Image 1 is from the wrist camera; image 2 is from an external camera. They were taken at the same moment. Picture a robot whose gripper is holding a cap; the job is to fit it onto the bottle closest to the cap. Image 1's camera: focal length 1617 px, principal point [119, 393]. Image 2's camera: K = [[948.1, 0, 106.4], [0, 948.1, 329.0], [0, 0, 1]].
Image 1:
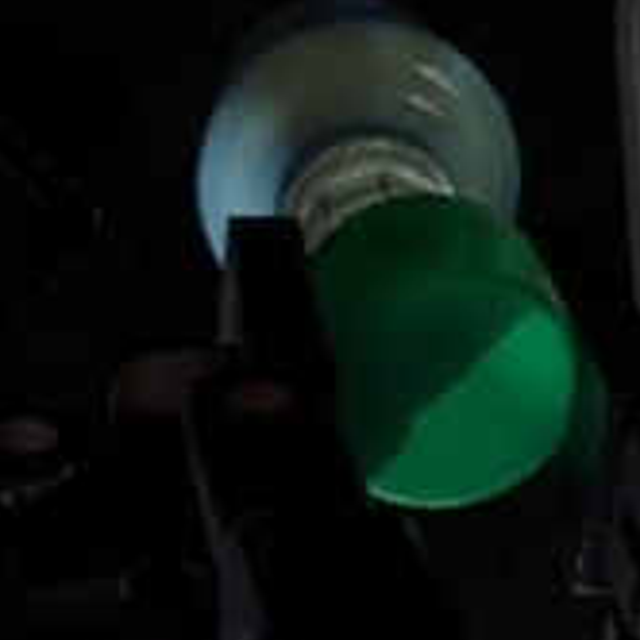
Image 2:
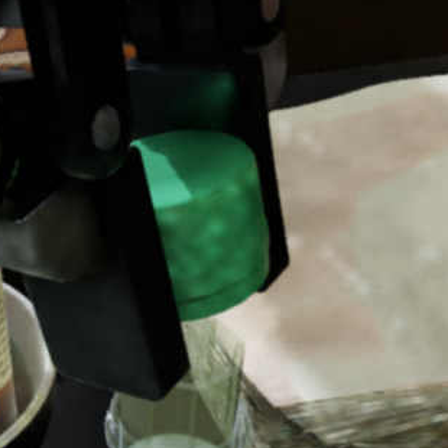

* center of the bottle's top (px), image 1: [384, 282]
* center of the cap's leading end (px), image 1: [414, 309]
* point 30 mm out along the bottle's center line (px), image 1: [405, 354]
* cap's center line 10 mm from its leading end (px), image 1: [431, 353]
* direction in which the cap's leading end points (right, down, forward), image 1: [0.00, -0.47, 0.88]
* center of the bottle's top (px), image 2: [183, 348]
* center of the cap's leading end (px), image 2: [187, 274]
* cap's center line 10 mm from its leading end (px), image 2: [175, 218]
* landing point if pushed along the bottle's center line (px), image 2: [182, 356]
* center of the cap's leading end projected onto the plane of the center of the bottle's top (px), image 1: [403, 274]

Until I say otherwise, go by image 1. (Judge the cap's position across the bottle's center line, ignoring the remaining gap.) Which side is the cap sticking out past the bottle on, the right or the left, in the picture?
right

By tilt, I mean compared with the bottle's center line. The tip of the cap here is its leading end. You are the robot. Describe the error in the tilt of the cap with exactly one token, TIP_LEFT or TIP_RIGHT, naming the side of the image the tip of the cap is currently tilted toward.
TIP_LEFT

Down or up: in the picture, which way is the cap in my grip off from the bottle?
up

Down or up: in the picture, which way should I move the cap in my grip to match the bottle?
down

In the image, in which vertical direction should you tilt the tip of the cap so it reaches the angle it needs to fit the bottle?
Down

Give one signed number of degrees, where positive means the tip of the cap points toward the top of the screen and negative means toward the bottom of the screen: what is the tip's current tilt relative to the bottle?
11
